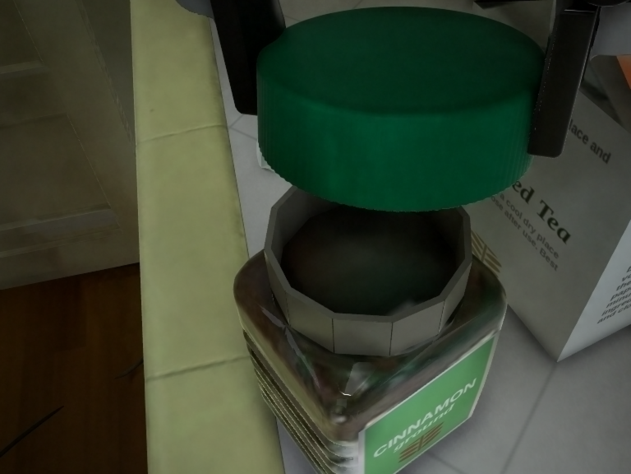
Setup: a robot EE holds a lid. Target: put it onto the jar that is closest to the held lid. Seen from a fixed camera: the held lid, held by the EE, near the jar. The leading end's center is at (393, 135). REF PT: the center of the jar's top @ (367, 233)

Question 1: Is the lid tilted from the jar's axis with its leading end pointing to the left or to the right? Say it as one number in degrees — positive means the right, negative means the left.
0
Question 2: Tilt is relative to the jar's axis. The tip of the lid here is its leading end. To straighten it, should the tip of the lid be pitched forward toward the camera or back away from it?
The tip should be pitched back away from the camera.
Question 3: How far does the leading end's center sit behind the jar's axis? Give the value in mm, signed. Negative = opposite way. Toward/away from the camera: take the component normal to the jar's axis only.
3.5
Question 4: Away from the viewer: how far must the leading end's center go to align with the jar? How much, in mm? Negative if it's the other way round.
-3.5
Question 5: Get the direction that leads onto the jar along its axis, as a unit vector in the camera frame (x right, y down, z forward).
[0.05, 0.61, 0.79]
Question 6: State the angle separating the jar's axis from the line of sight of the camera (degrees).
38
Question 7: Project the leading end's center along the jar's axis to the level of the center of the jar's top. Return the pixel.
(387, 224)
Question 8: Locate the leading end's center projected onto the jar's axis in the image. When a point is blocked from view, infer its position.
(369, 144)
